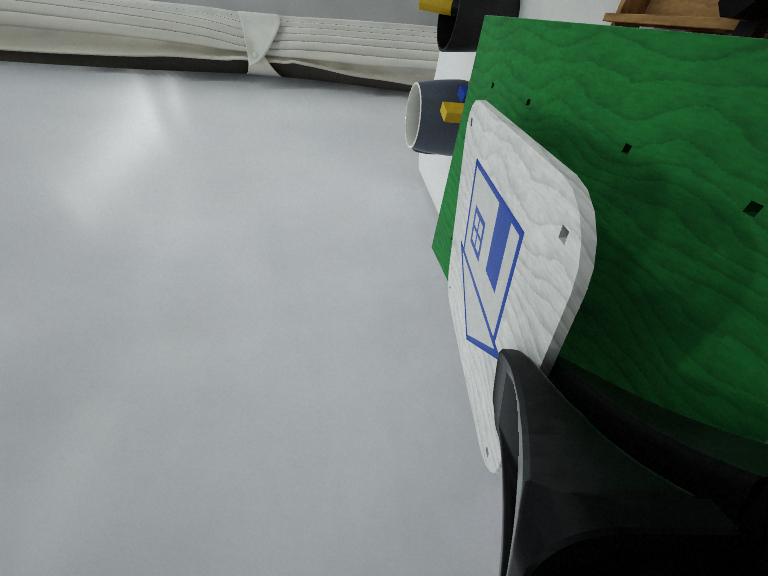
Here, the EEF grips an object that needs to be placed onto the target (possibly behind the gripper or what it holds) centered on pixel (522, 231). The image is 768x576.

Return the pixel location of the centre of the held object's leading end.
(486, 274)

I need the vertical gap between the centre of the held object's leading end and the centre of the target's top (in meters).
0.0273 m

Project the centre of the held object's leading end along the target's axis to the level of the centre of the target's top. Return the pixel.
(538, 273)

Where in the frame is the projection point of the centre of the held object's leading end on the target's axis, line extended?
(473, 231)

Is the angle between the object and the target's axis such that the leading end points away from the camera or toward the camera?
Toward

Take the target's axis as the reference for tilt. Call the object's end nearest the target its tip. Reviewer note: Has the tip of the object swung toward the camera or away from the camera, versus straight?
The tip has swung 12° toward the camera.

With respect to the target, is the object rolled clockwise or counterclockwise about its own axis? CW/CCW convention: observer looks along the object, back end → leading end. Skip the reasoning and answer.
Counterclockwise

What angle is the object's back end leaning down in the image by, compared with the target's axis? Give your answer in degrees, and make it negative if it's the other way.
0

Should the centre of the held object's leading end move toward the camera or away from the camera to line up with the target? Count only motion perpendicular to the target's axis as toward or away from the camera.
Away

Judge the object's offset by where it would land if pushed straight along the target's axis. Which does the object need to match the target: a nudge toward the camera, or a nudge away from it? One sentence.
It needs a nudge away from the camera.

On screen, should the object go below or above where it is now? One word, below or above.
above

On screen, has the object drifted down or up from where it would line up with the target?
Down
